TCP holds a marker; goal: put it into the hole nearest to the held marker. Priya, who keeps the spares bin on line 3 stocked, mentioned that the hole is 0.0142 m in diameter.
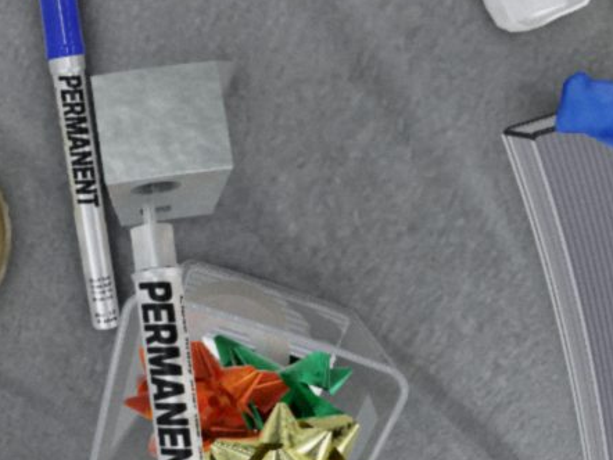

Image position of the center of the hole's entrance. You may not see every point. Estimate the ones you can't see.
(155, 188)
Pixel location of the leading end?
(147, 199)
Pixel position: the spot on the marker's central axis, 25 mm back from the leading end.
(158, 286)
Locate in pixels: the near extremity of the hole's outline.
(155, 182)
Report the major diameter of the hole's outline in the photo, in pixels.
52
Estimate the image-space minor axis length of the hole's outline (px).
11
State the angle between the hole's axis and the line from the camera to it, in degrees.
77
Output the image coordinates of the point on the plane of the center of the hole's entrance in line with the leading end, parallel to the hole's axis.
(146, 189)
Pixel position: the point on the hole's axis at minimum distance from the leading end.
(157, 198)
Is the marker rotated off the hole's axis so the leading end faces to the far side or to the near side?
Far side
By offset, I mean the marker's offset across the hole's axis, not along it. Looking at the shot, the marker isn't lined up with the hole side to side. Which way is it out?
Left
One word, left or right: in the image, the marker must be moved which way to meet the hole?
right
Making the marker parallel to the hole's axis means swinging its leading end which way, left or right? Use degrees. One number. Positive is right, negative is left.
-1
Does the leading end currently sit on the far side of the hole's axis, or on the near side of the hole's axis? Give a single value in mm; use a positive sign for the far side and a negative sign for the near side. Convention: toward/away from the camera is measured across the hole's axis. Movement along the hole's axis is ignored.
0
